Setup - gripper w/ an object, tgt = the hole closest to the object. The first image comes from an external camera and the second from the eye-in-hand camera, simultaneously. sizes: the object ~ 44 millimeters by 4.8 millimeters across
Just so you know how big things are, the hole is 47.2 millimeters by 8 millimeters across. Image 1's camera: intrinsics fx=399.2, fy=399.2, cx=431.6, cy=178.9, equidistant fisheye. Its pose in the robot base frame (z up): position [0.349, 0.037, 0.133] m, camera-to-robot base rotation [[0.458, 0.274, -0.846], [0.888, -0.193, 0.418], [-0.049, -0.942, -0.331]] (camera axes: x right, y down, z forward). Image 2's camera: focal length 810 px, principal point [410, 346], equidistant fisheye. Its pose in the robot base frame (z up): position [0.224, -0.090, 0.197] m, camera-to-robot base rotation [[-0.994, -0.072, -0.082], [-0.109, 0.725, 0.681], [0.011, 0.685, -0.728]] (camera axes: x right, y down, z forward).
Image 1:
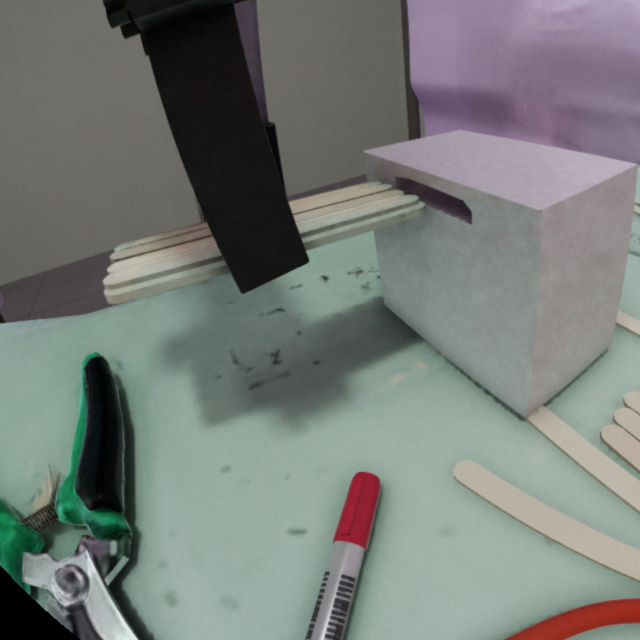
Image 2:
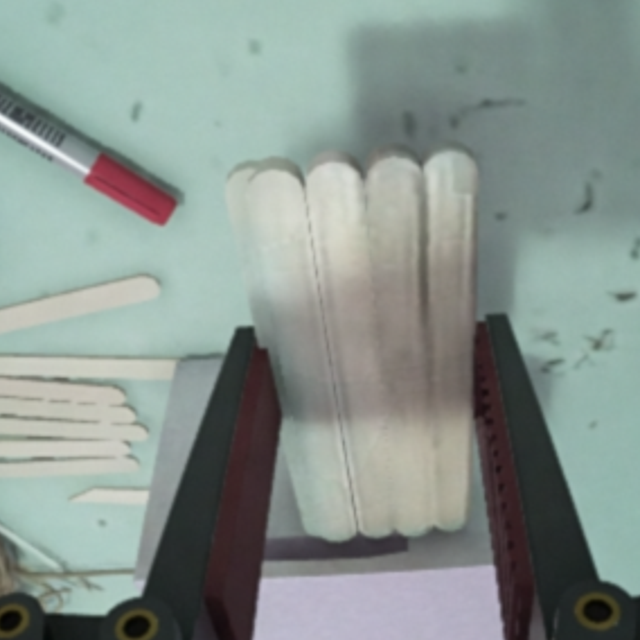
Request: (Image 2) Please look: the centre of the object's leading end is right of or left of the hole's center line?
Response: right
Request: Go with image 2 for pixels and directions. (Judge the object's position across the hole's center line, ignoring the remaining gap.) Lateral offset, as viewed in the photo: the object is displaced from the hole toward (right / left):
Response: Right
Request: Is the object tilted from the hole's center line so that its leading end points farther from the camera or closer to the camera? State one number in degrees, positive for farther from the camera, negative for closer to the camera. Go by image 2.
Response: 1
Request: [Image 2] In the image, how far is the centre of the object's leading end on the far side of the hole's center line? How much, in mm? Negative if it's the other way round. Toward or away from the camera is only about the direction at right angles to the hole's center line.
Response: 0.4
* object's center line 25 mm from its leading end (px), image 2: [382, 476]
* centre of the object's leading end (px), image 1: [399, 193]
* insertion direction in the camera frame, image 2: [0.05, 0.73, 0.69]
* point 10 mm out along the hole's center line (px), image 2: [315, 527]
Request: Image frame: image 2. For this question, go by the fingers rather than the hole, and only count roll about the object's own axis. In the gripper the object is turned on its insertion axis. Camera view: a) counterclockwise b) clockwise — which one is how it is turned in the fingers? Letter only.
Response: a
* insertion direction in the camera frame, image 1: [0.81, -0.23, 0.54]
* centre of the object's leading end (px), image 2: [388, 531]
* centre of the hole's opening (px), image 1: [429, 196]
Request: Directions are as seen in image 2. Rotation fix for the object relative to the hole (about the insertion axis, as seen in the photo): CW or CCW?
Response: CW
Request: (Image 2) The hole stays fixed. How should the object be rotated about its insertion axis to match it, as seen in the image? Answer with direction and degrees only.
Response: clockwise 2 degrees
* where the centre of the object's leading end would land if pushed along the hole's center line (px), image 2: [389, 534]
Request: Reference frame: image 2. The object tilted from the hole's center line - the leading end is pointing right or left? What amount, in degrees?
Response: 0 degrees
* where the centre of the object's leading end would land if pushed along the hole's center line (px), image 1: [402, 192]
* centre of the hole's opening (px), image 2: [320, 547]
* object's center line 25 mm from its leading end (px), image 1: [343, 208]
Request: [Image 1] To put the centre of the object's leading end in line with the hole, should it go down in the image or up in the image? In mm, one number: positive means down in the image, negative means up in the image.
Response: 4.4
